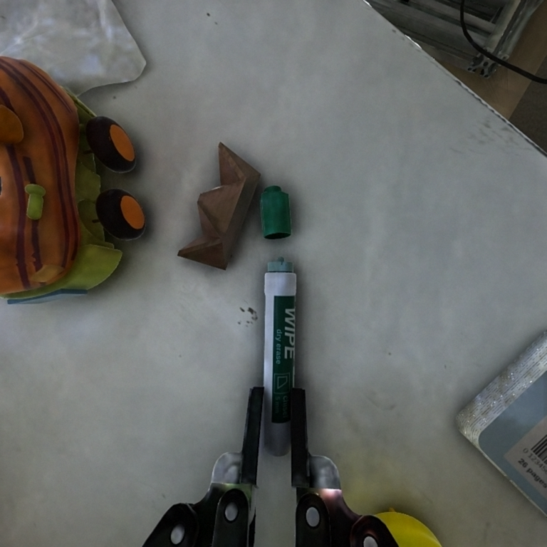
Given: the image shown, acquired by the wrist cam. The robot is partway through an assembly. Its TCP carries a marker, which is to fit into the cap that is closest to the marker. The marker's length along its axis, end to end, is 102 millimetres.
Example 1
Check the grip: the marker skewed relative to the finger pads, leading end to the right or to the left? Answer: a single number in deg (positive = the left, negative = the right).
-1

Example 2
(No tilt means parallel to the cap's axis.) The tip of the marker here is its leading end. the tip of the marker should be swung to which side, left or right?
left

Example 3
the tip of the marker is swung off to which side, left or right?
right

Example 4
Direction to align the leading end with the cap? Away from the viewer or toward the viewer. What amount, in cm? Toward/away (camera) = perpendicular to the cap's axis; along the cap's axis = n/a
Can't tell exactly from this view: probably between 0.40 cm toward and 0.70 cm away. A closer look or another angle would help.
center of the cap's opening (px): [277, 236]
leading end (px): [280, 256]
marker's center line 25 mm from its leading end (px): [280, 301]
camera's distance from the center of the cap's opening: 12.5 cm
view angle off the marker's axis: 83 deg
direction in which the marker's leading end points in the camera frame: [0.02, -1.00, 0.05]
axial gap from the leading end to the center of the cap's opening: 1.19 cm
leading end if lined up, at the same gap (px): [279, 256]
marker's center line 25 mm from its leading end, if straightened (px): [285, 301]
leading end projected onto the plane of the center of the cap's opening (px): [278, 235]
